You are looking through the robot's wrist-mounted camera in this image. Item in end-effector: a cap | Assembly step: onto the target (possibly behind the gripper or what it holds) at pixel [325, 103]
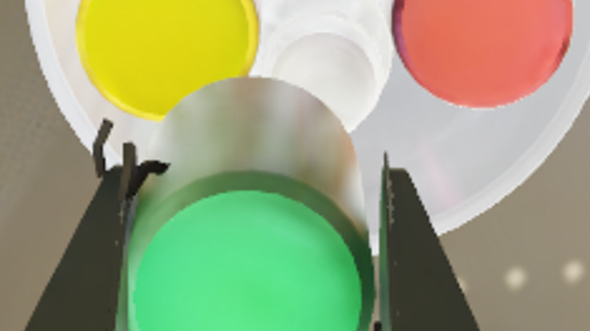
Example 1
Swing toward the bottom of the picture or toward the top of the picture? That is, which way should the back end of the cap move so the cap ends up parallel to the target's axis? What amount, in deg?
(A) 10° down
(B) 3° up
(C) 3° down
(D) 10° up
B

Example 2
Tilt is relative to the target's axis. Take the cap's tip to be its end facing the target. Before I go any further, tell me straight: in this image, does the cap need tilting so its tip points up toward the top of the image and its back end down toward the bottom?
No

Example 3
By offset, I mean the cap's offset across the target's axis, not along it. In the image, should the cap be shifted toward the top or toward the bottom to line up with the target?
Toward the bottom
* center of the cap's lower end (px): (251, 180)
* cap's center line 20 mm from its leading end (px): (248, 279)
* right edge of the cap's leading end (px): (360, 180)
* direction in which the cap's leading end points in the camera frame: [-0.01, -0.20, 0.98]
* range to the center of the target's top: 17.7 cm

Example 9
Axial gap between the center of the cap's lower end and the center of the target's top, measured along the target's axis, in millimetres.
Unclear when looking along the axis: probably 18 to 37 mm. A side view would settle it.
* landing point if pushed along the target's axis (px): (253, 82)
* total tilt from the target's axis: 3°
